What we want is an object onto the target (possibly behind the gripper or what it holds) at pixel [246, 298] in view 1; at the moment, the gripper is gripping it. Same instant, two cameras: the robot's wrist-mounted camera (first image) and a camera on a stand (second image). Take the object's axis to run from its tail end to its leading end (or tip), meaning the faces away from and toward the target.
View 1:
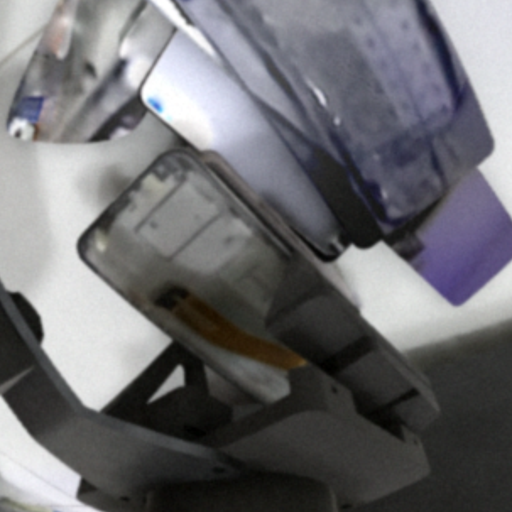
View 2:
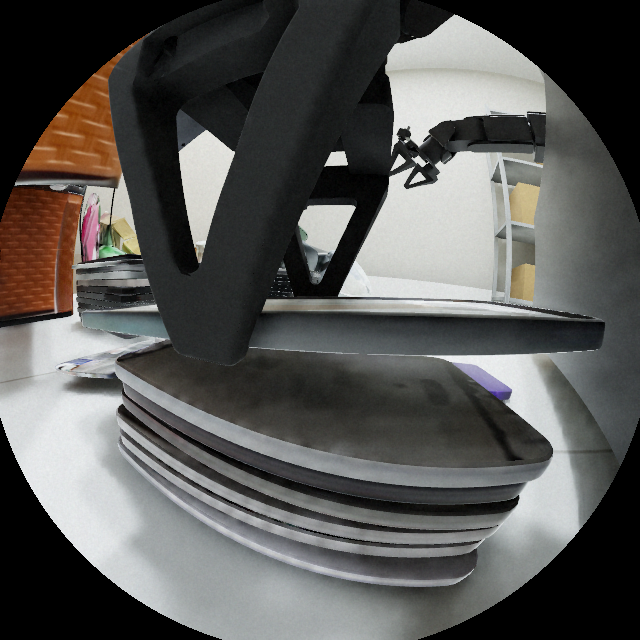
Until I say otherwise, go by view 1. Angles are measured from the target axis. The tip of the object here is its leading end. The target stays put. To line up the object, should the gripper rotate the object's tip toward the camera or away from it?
Rotate the tip 4° toward the camera.

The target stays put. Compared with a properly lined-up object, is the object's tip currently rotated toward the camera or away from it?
The tip is rotated 4° away from the camera.

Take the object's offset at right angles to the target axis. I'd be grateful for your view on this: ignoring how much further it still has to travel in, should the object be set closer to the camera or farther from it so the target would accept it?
farther

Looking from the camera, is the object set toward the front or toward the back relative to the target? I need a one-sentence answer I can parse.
It is set toward the front.

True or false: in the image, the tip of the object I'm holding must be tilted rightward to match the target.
False

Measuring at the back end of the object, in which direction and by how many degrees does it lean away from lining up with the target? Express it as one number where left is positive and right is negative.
+4°

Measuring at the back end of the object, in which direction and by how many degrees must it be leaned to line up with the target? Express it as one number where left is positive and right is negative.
-4°
